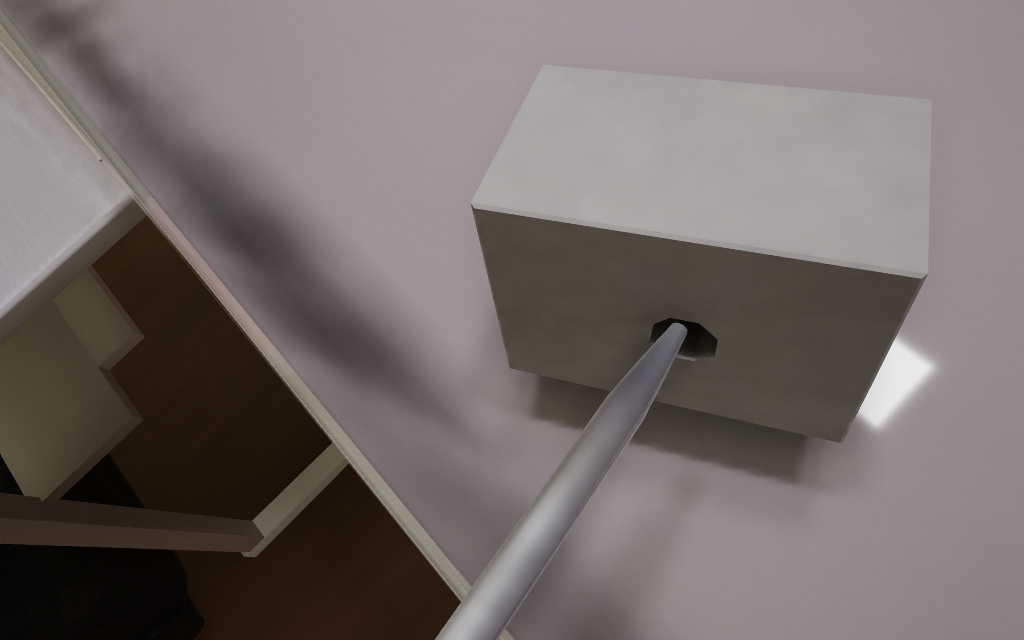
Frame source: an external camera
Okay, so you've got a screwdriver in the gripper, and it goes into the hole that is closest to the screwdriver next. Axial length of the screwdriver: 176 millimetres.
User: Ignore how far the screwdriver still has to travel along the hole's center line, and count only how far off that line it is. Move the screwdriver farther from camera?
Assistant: Yes

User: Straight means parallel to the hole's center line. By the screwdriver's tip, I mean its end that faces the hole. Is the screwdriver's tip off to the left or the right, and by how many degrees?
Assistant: The right, 16°
